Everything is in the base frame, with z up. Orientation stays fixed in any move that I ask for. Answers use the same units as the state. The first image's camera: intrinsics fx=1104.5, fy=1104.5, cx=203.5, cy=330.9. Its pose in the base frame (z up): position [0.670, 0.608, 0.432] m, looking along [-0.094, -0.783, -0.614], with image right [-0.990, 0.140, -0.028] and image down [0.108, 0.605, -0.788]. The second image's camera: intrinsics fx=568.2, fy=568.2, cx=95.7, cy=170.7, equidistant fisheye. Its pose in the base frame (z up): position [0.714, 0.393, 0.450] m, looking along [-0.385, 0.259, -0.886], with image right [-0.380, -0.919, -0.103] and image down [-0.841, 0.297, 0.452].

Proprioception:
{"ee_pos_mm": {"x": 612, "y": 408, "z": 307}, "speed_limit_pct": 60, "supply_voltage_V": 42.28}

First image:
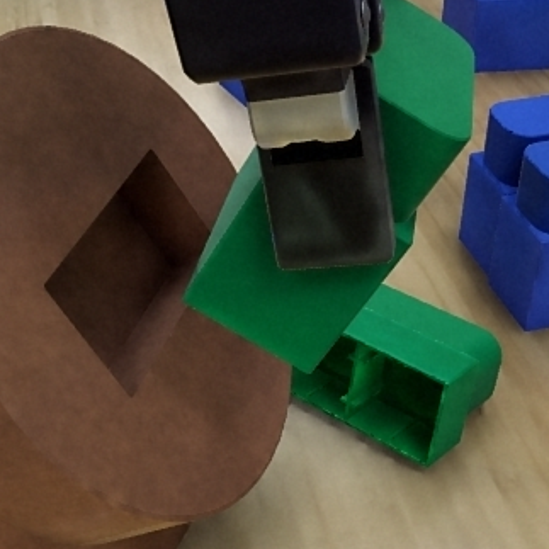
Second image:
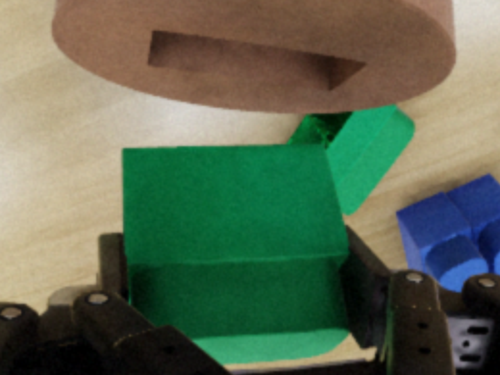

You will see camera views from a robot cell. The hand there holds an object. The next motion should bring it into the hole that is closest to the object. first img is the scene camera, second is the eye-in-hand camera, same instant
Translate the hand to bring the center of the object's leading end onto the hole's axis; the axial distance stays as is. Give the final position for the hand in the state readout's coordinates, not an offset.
{"x": 615, "y": 400, "z": 316}
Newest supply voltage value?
42.28 V
